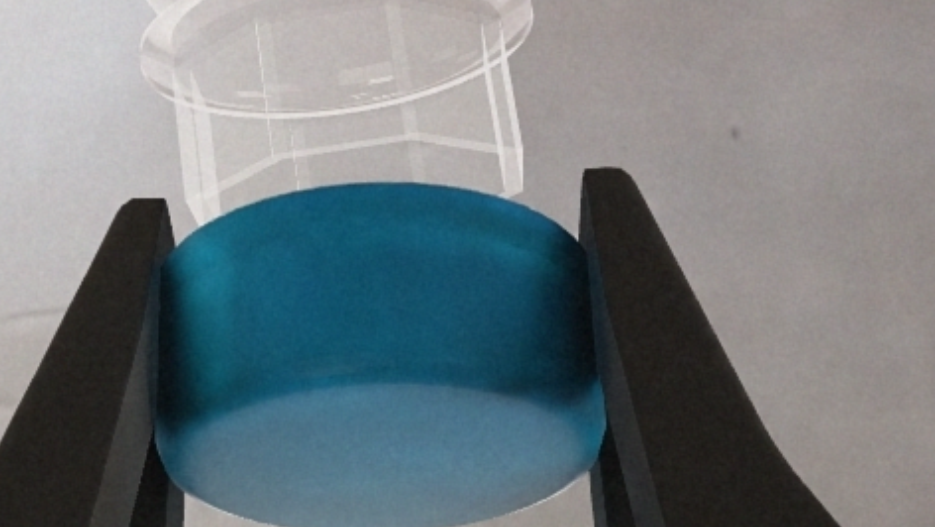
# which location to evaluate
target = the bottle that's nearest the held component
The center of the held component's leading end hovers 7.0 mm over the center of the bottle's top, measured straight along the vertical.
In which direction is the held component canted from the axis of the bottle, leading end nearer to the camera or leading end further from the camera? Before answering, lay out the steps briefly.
If it were straight, the held component would be seen about 75° from end-on
It's seen about 64° from end-on
Its back end leans 75 - 64 = 11° nearer to the camera, so its leading end points further from the camera
So: further
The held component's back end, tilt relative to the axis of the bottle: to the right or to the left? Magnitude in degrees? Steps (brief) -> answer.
Leading end at (373, 284)
10 mm back along its center line: (378, 408)
If it were straight, that would be at (392, 415)
The difference has a component of 12.3 px to the left
At about 13.71 px/mm, that's 12.3 / 13.71 = 0.9 mm
Its back end leans asin(0.9 / 10) = 5° that way, so its leading end points to the right
So: 5° left
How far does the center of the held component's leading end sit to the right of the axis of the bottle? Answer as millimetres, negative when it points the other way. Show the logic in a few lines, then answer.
Leading end at (373, 284), bottle at (358, 196)
Gap along the axis ≈ 7.0 mm
Pushed straight on, it lands at (361, 196)
Its miss has a component of 2.5 px to the right
Scale that way ≈ 13.08 px/mm
Offset = 2.5 / 13.08 = 0.2 mm
So: 0.2
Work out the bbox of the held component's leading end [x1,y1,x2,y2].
[156, 179, 592, 372]
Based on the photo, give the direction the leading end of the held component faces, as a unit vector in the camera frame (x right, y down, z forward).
[-0.02, -0.84, 0.54]
